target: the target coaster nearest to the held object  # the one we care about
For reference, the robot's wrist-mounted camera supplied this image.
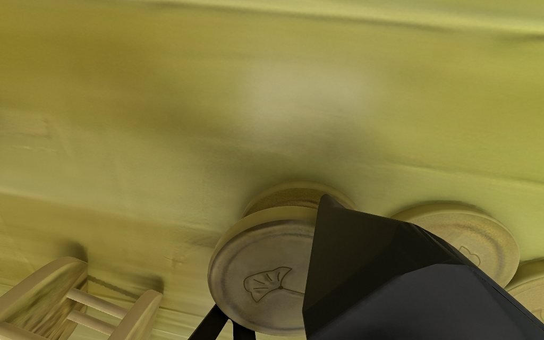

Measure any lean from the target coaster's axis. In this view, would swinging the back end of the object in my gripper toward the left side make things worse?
No

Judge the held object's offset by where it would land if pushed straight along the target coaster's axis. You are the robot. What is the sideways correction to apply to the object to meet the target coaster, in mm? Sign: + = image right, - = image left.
+6.6 mm
